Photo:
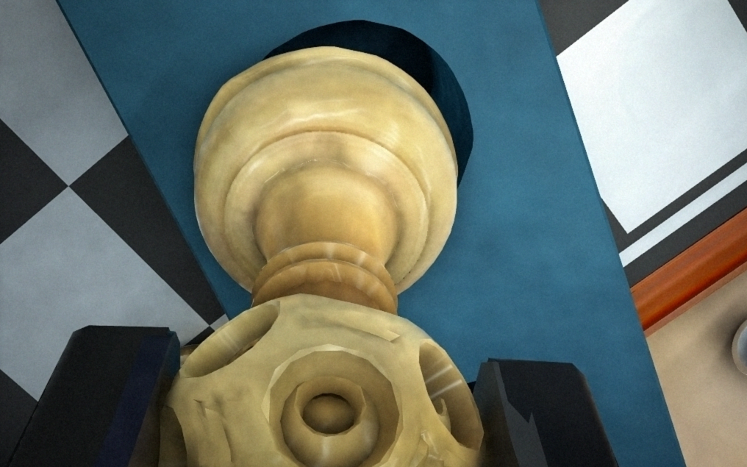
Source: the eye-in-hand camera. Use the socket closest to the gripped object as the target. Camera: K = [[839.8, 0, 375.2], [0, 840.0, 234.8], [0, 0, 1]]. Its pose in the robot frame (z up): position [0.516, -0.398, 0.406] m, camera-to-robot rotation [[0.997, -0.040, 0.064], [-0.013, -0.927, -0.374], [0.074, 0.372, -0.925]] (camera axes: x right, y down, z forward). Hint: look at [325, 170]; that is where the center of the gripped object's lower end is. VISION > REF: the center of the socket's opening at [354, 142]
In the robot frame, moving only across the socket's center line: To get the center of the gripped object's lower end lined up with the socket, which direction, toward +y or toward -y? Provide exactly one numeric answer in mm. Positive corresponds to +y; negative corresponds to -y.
-0.5
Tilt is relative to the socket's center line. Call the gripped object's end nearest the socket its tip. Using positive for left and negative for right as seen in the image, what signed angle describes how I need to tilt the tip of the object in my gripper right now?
3°
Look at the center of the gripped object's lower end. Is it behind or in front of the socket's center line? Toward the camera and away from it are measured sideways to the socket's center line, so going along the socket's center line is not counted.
in front
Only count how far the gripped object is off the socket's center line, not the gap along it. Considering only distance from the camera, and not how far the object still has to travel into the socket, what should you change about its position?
Move it farther from the camera
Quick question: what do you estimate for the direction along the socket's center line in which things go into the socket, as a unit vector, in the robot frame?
[0.00, 0.00, -1.00]
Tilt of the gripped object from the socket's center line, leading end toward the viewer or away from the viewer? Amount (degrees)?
9 degrees toward
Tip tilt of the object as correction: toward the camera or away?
As correction, the tip should be tilted 9° away from the camera.
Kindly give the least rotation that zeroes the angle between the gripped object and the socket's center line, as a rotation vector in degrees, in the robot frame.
[-9, 2, 0]
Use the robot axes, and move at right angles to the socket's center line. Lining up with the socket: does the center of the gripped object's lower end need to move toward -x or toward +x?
+x
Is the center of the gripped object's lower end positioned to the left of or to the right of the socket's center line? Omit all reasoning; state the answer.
left
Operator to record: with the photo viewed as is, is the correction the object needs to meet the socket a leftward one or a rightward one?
Rightward
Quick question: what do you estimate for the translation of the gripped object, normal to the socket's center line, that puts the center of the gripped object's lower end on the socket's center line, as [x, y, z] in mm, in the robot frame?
[3.8, -0.5, 0.0]
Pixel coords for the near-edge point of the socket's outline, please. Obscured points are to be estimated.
[339, 19]
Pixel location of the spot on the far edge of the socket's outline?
[367, 251]
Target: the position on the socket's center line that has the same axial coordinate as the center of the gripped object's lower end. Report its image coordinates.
[360, 172]
